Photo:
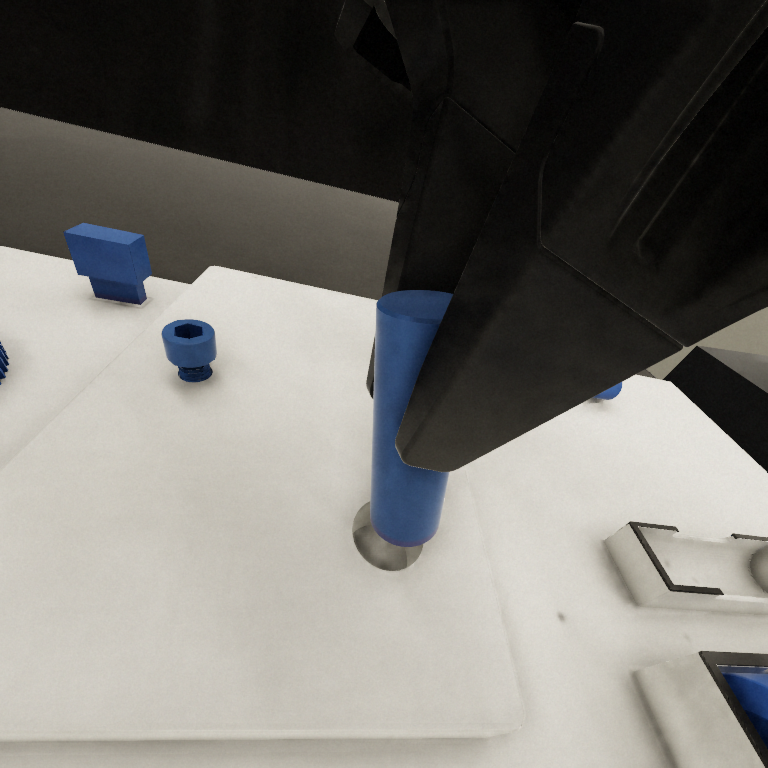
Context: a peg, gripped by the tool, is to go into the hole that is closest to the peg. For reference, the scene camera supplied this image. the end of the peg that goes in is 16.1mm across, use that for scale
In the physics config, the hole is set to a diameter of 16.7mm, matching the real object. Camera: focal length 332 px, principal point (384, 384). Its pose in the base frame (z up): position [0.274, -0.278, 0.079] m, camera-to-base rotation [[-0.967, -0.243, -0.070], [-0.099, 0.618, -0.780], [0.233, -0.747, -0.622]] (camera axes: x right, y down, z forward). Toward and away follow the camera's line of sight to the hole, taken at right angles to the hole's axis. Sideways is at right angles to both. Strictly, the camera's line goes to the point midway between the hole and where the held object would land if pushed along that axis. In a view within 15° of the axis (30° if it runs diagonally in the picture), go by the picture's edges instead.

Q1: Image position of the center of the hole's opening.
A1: (388, 531)

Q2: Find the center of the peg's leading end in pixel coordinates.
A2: (404, 516)

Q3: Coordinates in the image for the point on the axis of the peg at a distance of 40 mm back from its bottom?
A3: (421, 360)

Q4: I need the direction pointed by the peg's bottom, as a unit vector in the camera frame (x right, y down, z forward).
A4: [-0.04, 0.86, 0.51]

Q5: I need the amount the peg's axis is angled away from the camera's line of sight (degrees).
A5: 38.2°

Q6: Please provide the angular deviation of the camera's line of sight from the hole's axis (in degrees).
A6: 29.7°

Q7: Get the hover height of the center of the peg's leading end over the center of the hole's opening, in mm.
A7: 4.1 mm

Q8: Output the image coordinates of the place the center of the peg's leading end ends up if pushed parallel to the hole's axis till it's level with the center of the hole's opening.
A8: (399, 524)

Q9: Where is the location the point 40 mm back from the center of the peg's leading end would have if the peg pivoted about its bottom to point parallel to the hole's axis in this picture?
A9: (474, 387)

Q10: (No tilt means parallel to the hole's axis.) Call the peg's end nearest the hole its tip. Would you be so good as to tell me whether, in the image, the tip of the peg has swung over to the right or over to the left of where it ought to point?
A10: It has swung 14.2° over to the right.

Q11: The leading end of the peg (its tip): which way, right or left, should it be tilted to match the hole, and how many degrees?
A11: Left, 14.2°

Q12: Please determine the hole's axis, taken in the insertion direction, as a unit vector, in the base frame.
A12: [0.00, 0.00, -1.00]

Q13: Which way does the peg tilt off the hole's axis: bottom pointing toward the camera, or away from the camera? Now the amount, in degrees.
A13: toward, 3.2°

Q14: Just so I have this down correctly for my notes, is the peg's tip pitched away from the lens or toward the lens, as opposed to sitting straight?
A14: Toward

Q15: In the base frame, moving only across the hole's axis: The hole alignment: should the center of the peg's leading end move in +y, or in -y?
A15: +y

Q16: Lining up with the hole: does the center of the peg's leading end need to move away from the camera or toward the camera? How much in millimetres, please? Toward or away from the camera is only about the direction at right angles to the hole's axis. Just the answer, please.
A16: toward, 3.0 mm

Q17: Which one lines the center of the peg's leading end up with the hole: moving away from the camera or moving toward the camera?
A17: toward

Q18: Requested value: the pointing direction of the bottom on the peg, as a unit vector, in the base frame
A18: [-0.21, 0.14, -0.97]

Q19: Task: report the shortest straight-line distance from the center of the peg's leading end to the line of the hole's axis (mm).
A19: 3.4 mm
